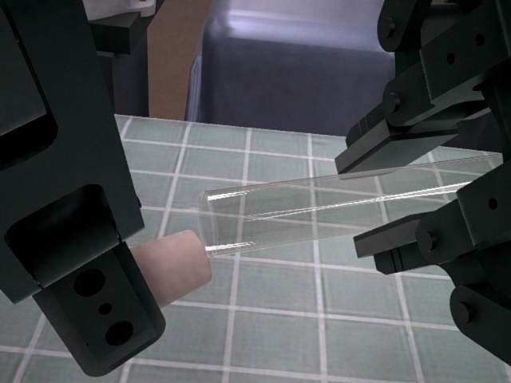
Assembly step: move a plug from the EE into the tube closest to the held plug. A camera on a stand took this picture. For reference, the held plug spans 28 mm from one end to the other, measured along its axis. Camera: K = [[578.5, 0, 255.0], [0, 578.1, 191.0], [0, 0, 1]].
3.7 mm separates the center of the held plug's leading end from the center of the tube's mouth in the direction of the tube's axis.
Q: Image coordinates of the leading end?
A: (200, 254)
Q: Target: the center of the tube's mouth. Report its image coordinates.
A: (204, 224)
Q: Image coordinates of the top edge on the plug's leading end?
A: (189, 228)
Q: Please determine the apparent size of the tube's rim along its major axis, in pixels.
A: 58
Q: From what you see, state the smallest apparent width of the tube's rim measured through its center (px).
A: 13
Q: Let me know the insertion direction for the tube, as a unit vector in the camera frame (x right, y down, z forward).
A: [0.94, -0.12, 0.31]
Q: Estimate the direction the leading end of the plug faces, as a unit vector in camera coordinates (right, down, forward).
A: [0.87, -0.35, 0.35]
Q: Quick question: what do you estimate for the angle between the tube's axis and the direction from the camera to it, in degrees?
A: 77.1
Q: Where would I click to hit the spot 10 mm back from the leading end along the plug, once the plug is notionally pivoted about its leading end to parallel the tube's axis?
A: (164, 260)
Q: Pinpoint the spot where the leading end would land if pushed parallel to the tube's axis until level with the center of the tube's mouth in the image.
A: (213, 252)
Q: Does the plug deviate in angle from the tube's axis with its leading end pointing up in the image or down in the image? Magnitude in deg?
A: 13.7° up
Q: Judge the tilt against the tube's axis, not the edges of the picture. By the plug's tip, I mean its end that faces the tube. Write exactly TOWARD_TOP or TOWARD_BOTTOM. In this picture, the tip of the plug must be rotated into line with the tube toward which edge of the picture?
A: TOWARD_BOTTOM
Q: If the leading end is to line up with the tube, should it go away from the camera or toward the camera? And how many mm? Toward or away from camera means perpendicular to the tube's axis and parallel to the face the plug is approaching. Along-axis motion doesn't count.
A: 5.5 mm away
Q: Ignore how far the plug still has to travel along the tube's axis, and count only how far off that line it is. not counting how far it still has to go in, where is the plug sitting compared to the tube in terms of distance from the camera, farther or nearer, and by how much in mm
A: nearer, 5.5 mm
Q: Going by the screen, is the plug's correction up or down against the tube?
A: The correction is up on the screen.
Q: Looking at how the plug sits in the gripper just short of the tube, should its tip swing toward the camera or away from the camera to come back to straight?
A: Its tip should swing 1.9° toward the camera.
